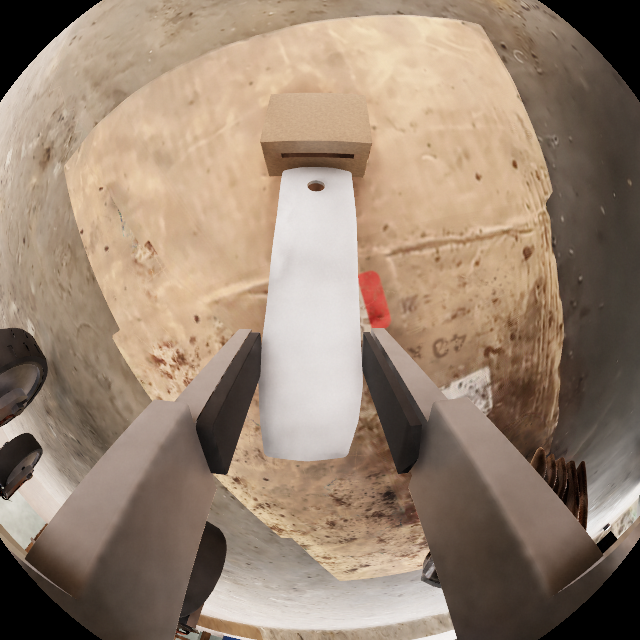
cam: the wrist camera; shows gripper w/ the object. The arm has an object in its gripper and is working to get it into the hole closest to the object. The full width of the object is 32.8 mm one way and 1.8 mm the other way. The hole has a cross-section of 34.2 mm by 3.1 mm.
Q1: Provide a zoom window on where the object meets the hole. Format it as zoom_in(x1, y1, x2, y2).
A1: zoom_in(140, 90, 470, 420)
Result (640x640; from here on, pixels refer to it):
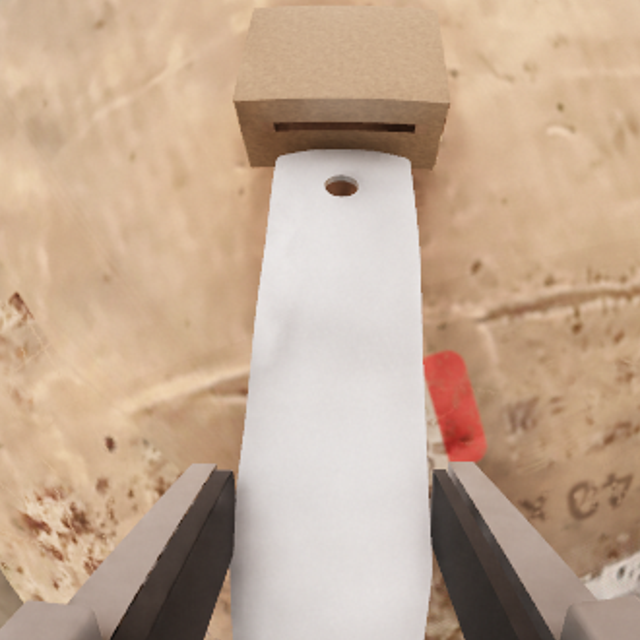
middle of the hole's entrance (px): [344, 126]
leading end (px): [345, 151]
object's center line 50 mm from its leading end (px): [338, 305]
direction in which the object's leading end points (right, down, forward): [0.02, -0.93, 0.37]
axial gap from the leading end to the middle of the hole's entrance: 2.9 mm
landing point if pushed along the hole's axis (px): [345, 143]
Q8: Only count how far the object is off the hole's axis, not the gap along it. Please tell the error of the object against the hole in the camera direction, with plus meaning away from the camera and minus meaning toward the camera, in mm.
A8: +6.8 mm
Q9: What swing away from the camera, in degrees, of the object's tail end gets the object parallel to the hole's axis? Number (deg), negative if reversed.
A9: 13
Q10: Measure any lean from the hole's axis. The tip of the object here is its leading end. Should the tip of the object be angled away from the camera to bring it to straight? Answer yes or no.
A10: no
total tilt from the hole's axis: 13 degrees
